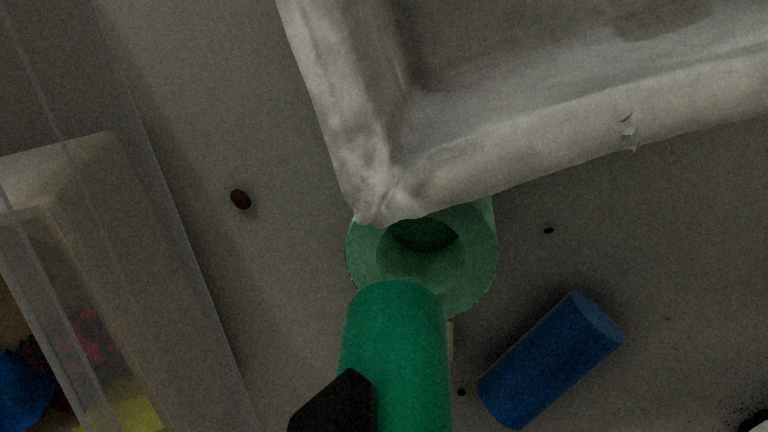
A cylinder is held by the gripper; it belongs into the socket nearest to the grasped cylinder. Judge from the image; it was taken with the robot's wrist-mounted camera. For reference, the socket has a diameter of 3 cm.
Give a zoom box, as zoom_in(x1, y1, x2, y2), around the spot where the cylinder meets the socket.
zoom_in(230, 72, 590, 432)
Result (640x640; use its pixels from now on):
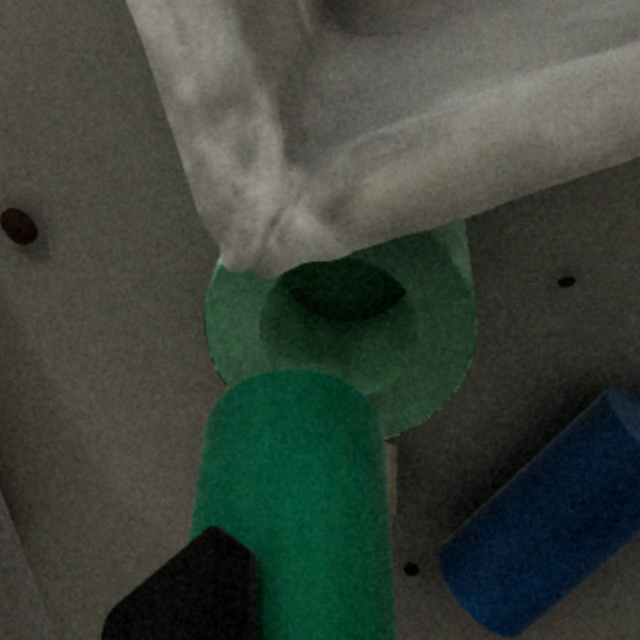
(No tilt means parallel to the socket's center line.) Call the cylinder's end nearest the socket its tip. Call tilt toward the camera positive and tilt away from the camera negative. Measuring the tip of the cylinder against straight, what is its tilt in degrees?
+7°
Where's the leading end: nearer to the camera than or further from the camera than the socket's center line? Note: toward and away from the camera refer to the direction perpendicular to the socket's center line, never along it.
further
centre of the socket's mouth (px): (338, 330)
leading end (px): (294, 439)
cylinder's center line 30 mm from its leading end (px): (289, 583)
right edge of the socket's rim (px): (418, 341)
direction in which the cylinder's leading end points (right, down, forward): [0.04, -0.51, 0.86]
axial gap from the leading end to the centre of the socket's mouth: 34 mm
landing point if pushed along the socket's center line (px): (310, 338)
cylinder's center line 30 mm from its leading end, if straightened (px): (273, 561)
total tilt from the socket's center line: 8°
